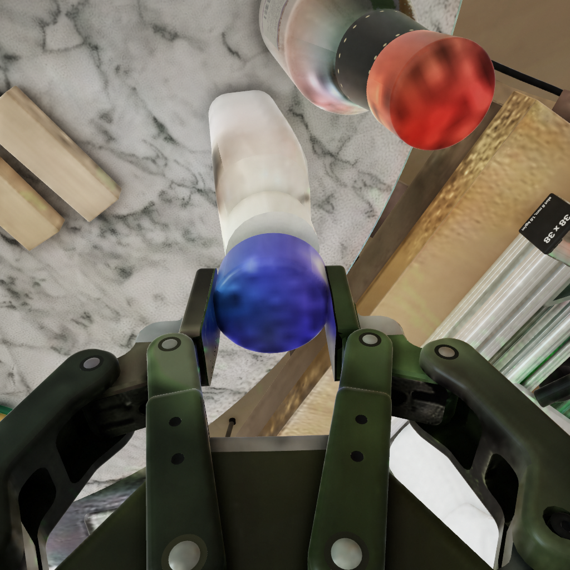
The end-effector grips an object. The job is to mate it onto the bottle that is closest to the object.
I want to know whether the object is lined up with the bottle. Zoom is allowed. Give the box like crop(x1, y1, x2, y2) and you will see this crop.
crop(170, 200, 350, 380)
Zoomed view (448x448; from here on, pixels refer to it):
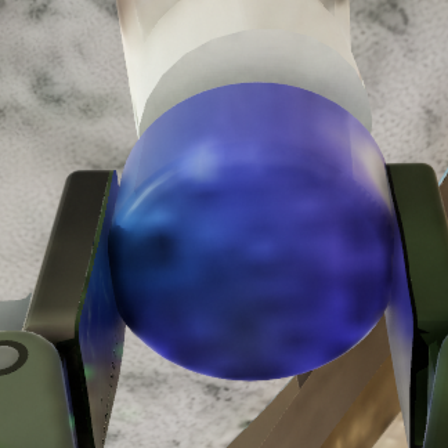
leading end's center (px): (255,202)
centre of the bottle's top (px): (255,138)
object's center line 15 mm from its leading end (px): (254,268)
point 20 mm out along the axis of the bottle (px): (274,214)
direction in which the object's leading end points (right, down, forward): [-0.02, -0.59, 0.81]
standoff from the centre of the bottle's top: 12 mm
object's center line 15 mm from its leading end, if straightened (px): (269,266)
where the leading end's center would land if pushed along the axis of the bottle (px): (244,156)
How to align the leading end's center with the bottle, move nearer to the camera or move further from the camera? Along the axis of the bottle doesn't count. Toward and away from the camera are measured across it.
nearer
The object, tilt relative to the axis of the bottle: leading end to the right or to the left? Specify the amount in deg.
right, 8°
